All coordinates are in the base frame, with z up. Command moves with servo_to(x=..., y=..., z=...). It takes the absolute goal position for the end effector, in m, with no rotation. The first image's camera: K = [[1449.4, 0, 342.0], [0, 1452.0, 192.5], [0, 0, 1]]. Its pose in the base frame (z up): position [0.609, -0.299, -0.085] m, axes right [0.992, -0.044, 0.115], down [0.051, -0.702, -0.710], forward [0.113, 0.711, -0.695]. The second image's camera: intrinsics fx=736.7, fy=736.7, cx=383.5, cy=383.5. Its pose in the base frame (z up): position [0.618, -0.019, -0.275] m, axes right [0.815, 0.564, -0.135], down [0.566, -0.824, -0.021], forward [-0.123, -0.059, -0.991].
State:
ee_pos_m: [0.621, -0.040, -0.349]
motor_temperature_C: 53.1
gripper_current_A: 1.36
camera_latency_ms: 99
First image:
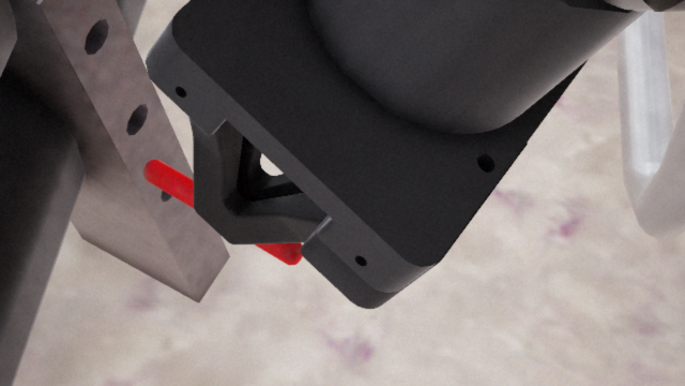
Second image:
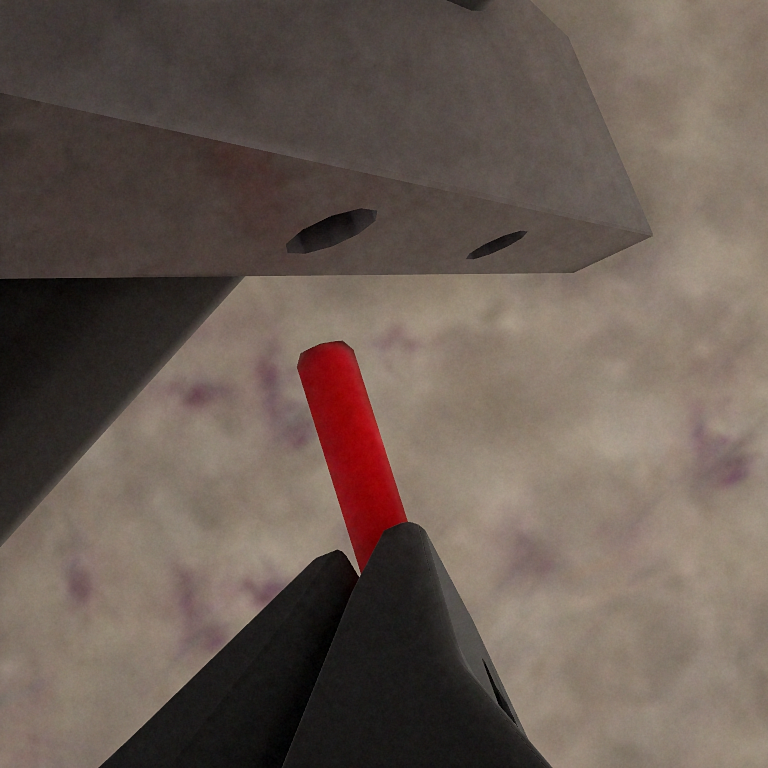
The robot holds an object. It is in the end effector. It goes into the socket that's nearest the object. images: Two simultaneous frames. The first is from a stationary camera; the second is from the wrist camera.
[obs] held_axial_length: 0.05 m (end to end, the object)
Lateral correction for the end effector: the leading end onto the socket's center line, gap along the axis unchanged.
servo_to(x=0.624, y=-0.035, z=-0.341)
